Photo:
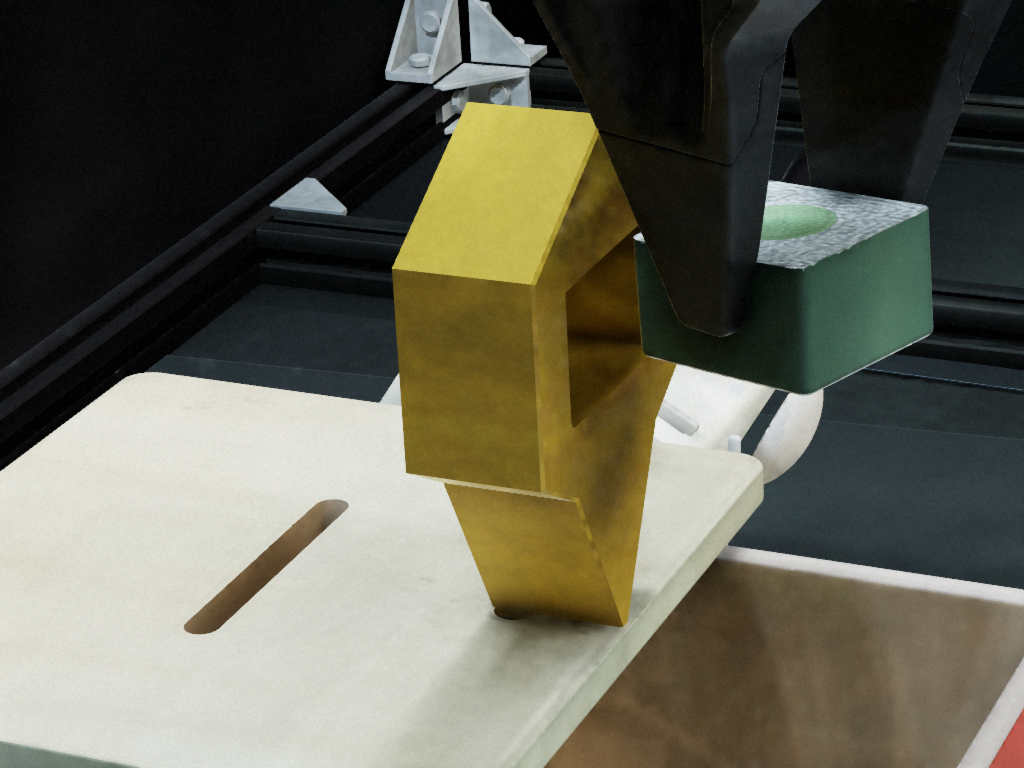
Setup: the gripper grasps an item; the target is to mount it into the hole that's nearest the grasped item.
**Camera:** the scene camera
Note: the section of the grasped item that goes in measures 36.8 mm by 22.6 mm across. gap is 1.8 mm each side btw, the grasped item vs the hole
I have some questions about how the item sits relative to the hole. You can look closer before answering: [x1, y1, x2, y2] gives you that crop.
[400, 0, 970, 570]
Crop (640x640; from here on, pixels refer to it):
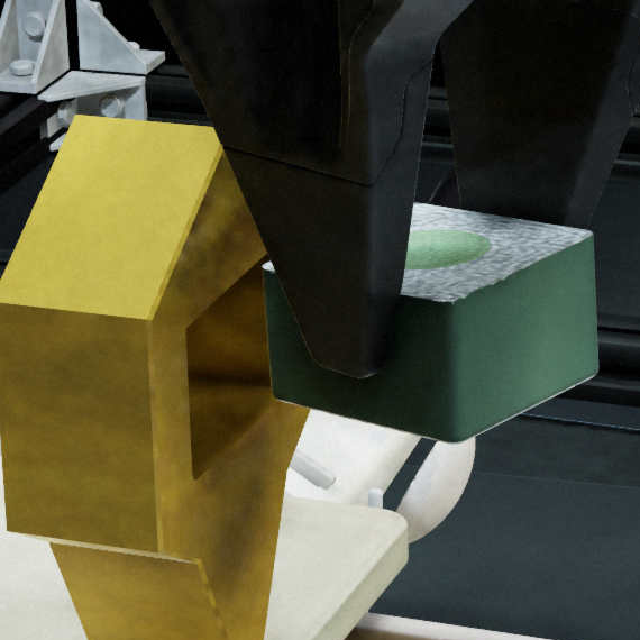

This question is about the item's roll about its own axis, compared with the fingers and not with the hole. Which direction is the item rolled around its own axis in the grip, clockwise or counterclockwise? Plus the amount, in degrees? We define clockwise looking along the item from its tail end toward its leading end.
Counterclockwise, 6°

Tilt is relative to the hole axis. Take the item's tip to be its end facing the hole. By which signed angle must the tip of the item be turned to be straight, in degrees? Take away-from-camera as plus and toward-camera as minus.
-18°

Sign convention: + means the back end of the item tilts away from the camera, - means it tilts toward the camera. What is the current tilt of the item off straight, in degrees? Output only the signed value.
-18

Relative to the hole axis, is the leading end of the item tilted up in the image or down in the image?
Up

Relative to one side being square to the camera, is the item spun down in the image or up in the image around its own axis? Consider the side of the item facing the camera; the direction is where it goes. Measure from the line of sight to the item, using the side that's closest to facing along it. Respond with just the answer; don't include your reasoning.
Down

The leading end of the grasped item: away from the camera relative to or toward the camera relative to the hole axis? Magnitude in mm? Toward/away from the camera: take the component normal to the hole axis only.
Toward, 2 mm

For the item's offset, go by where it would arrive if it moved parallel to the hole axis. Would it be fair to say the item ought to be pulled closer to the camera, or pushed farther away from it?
pushed
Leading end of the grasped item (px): (337,299)
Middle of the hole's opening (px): (239,358)
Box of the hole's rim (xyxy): [185, 237, 289, 485]
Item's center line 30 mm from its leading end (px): (492,330)
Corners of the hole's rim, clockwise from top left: (185,326), (284,237), (289,388), (192,485)
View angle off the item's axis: 52°
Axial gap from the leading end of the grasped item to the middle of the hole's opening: 16 mm
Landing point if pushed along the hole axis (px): (241,289)
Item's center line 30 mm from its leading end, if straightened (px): (523,320)
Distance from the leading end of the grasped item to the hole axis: 11 mm
